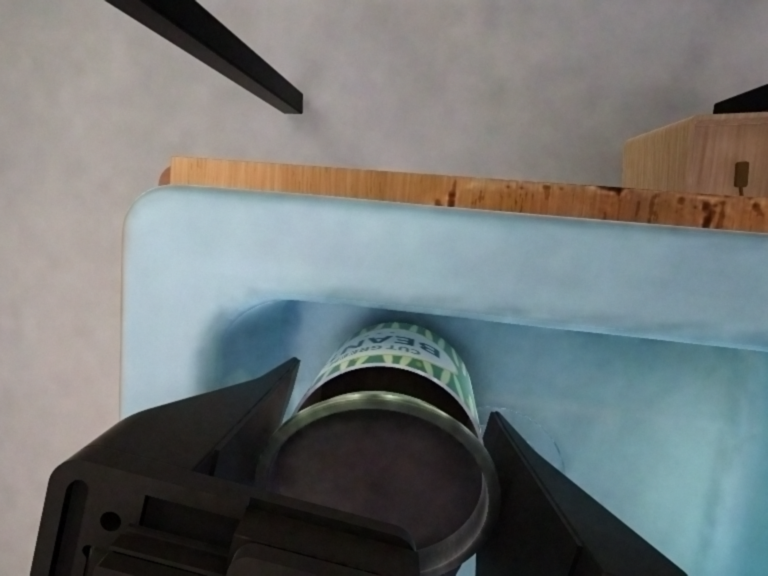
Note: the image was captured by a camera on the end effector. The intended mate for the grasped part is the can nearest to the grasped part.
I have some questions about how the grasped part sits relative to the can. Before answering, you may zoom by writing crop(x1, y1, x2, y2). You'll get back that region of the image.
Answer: crop(190, 226, 540, 576)
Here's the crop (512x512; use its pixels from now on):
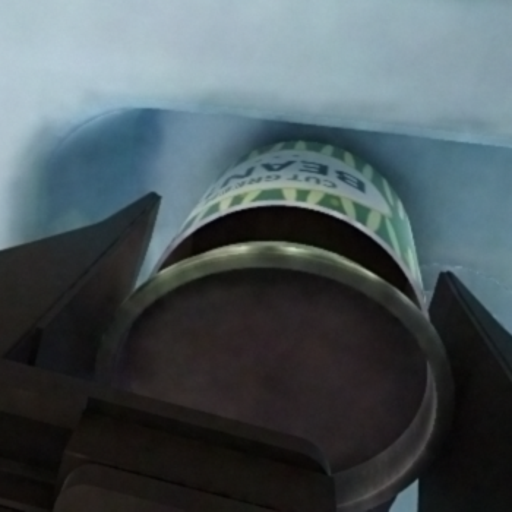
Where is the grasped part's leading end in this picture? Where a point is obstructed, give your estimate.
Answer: [276, 364]
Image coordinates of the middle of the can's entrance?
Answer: [281, 343]
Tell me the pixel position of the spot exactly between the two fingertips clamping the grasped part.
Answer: [296, 258]
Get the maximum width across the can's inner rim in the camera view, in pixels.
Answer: 288
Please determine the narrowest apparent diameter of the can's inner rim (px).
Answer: 265
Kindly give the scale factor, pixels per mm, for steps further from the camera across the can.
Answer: 4.5
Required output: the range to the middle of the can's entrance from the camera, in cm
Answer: 16.5 cm
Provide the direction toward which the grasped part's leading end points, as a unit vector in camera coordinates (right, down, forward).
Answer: [0.07, -0.40, 0.91]
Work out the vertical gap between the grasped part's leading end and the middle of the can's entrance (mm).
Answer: 10
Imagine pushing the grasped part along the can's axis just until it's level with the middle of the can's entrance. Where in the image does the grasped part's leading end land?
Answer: [281, 338]
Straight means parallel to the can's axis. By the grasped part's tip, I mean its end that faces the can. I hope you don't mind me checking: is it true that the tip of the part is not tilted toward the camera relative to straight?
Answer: No
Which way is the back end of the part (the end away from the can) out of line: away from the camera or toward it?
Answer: Away from the camera
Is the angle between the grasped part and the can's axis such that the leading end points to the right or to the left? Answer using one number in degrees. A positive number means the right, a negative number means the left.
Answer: -4
